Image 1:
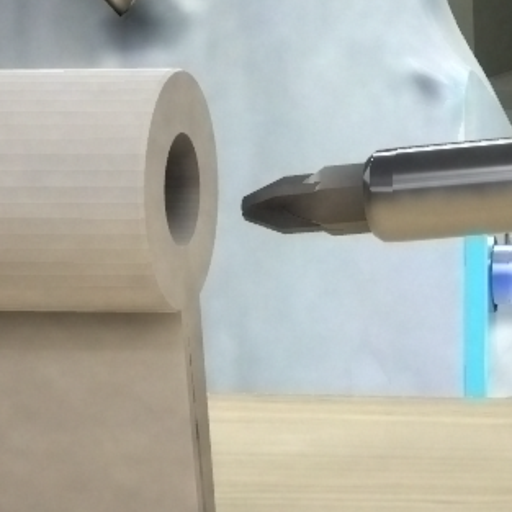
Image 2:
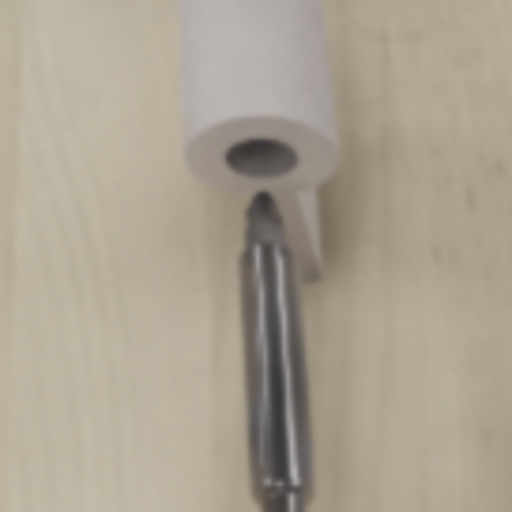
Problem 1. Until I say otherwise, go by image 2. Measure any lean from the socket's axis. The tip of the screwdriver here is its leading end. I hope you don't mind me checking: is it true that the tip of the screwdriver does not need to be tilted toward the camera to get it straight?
No
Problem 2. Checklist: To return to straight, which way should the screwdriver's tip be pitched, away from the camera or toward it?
The tip should be pitched 5° toward the camera.
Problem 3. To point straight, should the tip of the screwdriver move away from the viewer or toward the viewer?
toward
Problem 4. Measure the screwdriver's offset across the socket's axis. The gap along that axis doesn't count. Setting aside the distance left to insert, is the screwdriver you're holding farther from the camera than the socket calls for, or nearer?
Farther
